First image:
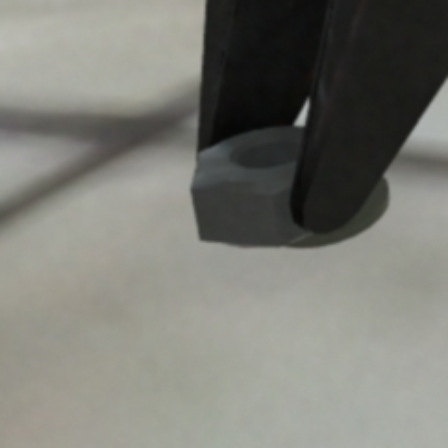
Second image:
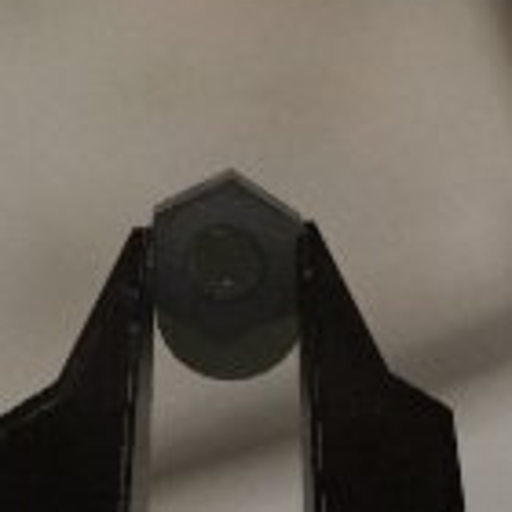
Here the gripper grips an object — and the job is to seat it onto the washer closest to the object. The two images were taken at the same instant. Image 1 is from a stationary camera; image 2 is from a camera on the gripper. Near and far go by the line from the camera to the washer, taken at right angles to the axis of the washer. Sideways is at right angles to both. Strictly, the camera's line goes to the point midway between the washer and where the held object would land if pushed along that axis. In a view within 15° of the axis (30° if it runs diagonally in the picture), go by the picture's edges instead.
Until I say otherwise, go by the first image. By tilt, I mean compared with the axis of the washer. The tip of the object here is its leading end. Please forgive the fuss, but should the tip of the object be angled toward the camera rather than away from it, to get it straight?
No
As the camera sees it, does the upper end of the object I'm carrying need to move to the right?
No
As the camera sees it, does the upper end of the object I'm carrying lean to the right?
Yes
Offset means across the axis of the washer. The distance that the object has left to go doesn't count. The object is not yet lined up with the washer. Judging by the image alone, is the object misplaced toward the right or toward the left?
Toward the left
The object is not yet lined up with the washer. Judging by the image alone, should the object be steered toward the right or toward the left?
Toward the right
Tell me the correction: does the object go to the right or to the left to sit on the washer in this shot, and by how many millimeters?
To the right, 5 millimeters
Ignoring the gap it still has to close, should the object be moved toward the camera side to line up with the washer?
No
